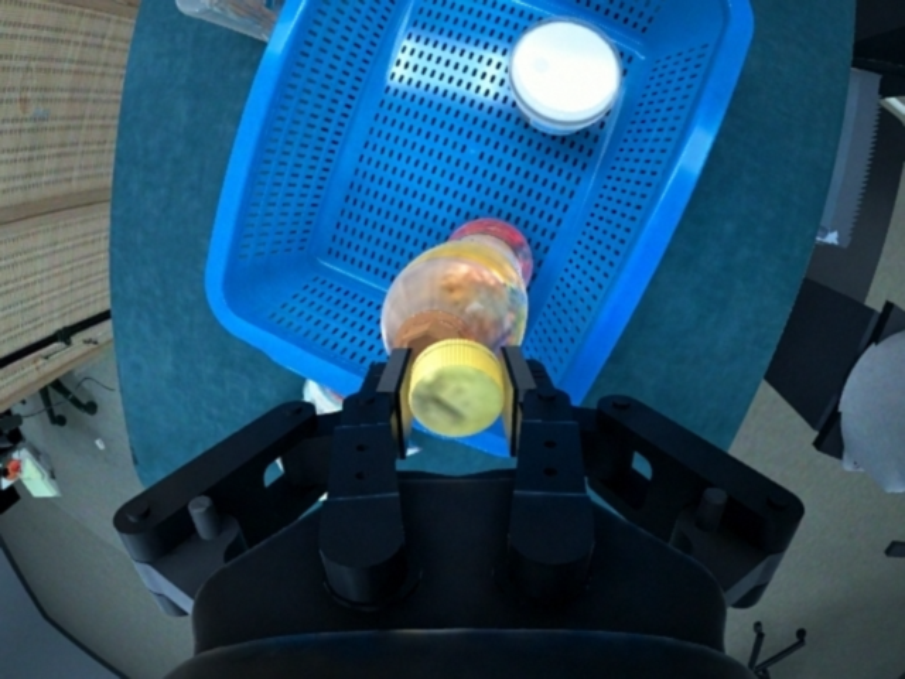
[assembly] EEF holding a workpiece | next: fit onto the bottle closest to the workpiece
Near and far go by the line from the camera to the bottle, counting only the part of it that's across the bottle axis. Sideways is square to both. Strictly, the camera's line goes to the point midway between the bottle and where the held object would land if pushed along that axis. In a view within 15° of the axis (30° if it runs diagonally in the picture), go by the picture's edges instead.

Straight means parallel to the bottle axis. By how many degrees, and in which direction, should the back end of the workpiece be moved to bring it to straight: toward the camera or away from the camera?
6.2°, toward the camera

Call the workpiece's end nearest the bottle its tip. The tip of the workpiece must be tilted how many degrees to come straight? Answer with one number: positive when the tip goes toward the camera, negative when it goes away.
-6.2°

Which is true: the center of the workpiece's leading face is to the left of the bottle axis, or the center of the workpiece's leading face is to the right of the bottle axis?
Right

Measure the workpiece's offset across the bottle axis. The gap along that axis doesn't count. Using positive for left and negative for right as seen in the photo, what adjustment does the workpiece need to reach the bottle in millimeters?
+11 mm

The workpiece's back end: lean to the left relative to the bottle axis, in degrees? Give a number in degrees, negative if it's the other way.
-12.5

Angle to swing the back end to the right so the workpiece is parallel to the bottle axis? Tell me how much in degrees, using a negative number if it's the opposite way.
-12.5
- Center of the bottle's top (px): (428, 364)
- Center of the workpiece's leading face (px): (456, 377)
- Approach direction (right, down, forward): [0.16, -0.34, 0.93]
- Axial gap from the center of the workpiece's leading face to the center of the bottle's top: 6 mm
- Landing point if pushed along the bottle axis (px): (459, 371)
